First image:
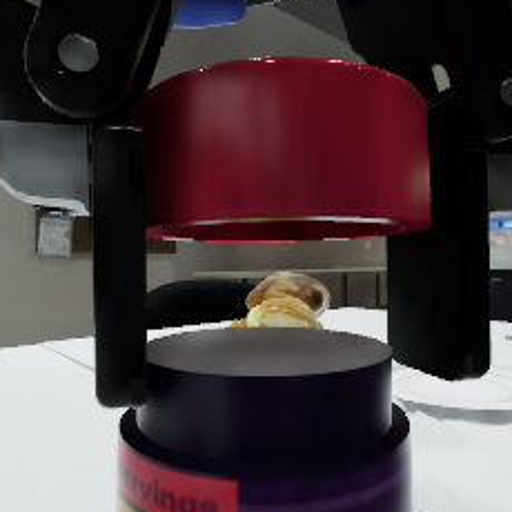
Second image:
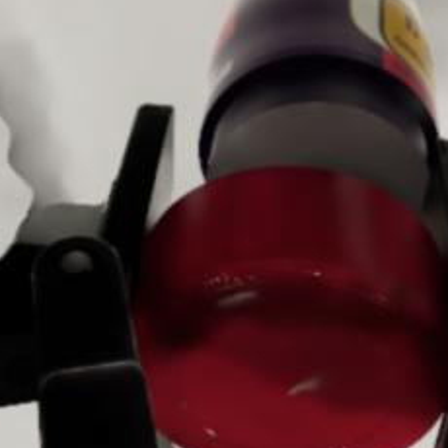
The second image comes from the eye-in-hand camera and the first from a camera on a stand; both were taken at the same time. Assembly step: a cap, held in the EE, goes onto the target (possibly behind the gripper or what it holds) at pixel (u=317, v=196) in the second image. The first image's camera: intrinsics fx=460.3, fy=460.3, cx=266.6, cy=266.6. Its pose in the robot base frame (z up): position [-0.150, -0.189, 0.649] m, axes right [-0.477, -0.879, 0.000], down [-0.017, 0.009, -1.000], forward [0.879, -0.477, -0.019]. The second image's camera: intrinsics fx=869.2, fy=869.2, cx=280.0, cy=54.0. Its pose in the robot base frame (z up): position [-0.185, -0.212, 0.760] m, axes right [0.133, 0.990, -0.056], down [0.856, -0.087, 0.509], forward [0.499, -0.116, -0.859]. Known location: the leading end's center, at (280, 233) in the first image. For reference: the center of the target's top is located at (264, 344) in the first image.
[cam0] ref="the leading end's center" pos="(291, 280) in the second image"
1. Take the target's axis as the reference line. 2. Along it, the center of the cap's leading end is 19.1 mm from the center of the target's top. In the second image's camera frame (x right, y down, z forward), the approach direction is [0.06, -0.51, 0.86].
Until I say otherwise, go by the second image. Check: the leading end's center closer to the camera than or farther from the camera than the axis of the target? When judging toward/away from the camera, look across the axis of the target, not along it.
farther
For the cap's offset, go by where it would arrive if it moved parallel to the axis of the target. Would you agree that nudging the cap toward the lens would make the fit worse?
No
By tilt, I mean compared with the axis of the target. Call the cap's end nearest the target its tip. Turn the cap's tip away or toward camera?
away
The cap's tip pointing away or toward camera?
toward
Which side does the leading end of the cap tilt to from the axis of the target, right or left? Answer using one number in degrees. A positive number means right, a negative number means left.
0
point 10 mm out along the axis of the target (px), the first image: (264, 285)
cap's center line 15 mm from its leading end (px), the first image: (279, 149)
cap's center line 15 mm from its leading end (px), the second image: (287, 354)
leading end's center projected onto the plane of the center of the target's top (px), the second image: (296, 205)
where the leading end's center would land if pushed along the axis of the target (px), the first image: (280, 340)
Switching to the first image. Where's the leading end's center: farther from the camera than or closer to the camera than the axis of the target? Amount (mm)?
3.8 mm farther
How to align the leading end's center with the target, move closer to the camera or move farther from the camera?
closer
